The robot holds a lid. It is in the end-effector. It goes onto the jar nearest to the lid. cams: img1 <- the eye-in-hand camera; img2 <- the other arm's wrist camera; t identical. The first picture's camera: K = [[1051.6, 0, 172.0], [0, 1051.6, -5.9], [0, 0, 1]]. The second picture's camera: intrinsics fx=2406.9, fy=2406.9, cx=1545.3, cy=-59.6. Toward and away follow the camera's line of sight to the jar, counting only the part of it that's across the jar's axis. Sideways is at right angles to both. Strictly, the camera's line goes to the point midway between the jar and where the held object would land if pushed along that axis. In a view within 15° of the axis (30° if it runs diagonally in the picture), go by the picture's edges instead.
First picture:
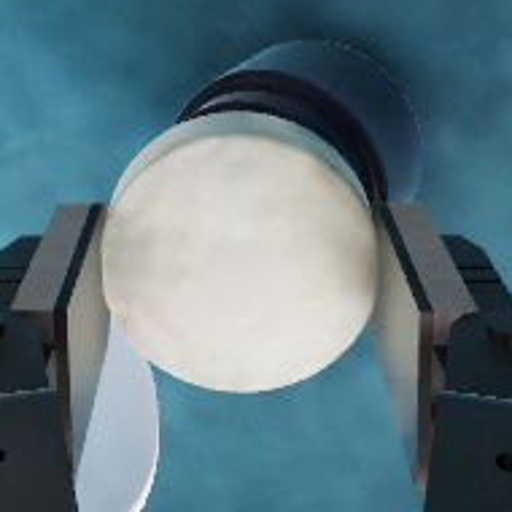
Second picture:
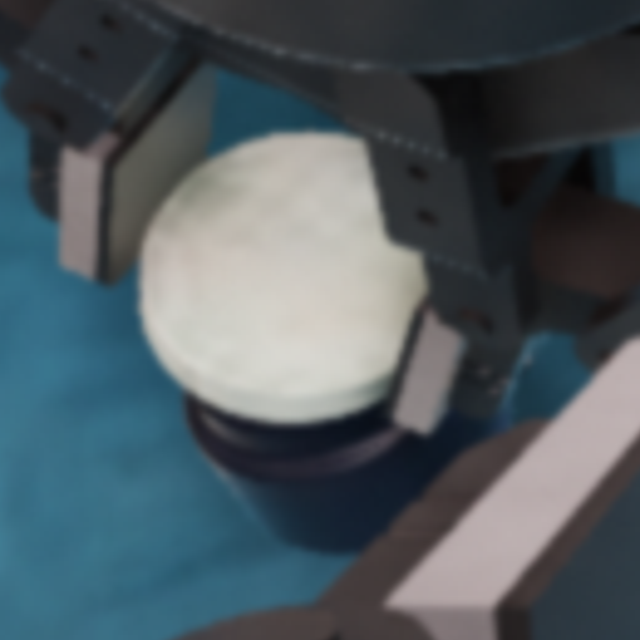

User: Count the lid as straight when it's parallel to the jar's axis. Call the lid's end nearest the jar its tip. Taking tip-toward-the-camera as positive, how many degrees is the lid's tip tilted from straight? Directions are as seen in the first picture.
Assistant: -16 degrees
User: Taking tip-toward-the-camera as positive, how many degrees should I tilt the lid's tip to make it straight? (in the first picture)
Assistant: 16 degrees
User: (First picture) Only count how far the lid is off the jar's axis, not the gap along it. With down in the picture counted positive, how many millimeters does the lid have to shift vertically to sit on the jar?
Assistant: -2 mm
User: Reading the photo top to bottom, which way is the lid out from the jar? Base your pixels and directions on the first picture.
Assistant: Toward the bottom
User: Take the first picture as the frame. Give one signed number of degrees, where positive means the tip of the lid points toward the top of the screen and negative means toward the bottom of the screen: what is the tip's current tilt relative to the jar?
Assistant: 19
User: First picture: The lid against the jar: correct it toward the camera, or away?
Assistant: away
